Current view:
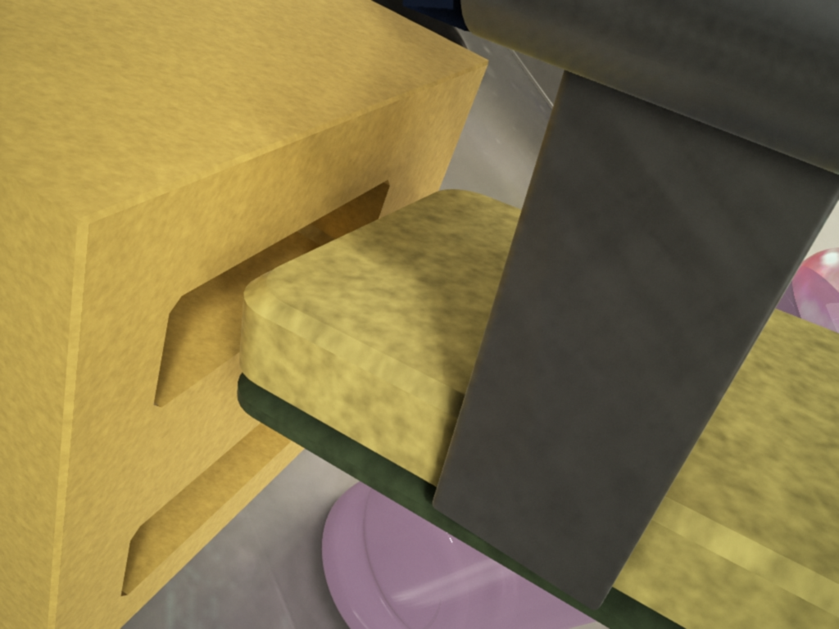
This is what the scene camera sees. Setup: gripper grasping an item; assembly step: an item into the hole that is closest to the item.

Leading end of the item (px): [350, 275]
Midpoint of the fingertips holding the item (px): [600, 429]
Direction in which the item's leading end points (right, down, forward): [-0.84, -0.40, 0.37]
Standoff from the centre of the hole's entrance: 10.0 mm
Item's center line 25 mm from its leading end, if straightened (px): [475, 351]
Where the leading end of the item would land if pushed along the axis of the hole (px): [302, 246]
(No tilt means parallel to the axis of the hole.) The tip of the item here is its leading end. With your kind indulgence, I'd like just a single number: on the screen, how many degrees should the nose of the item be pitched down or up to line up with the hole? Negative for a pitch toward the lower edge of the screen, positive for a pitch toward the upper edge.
+5°
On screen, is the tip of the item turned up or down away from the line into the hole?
down
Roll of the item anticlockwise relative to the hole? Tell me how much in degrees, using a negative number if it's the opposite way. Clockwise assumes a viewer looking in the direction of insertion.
-1
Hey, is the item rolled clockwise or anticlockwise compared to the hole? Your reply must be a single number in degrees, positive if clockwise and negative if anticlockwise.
+1
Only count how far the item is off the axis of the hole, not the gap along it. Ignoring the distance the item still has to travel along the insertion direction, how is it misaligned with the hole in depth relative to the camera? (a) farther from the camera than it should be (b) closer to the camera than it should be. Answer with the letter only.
b
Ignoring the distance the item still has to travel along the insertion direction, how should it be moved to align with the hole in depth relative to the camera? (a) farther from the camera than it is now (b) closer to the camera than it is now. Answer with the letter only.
a
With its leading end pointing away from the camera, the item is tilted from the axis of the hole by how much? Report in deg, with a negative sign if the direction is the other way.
+10
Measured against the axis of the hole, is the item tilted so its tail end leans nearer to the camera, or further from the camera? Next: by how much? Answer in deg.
10° nearer
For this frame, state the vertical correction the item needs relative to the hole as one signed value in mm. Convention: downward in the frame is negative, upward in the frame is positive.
-5.9 mm
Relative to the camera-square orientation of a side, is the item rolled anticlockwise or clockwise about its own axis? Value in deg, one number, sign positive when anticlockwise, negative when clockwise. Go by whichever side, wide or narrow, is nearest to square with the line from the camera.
+33
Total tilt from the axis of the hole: 11°
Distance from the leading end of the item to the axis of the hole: 6.5 mm
